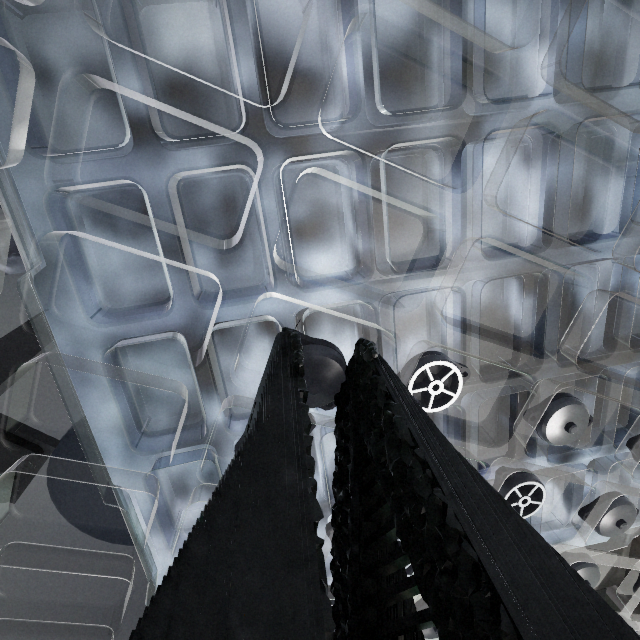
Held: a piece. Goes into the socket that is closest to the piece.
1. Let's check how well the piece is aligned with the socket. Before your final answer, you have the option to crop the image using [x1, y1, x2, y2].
[160, 210, 450, 500]
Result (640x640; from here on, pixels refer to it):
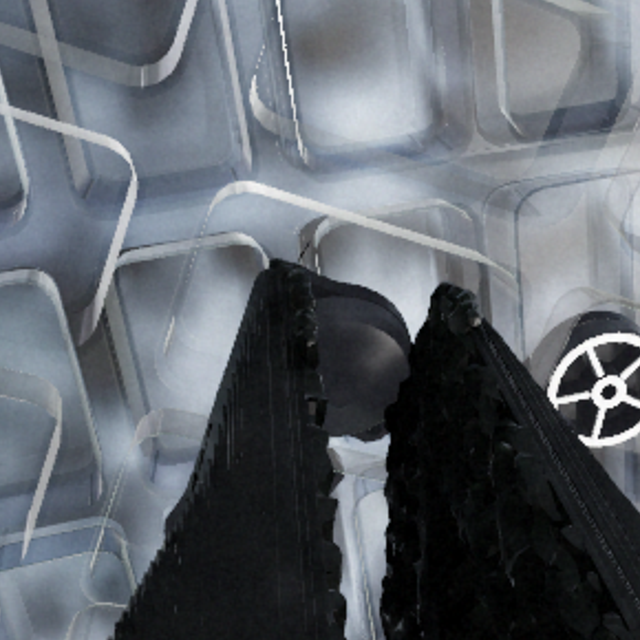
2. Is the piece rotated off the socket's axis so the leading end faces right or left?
Right
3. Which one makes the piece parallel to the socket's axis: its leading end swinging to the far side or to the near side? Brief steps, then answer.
If it were straight, the piece would be seen about 28° from end-on
It's seen about 37° from end-on
Its tail end leans 37 - 28 = 9° to the far side, so its leading end points to the near side
=> Far side
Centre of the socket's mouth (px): (348, 329)
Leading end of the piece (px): (330, 350)
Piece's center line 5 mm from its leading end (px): (335, 376)
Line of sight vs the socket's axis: 27°
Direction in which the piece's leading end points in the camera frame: [-0.14, -0.49, 0.86]
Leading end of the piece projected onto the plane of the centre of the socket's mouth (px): (325, 334)
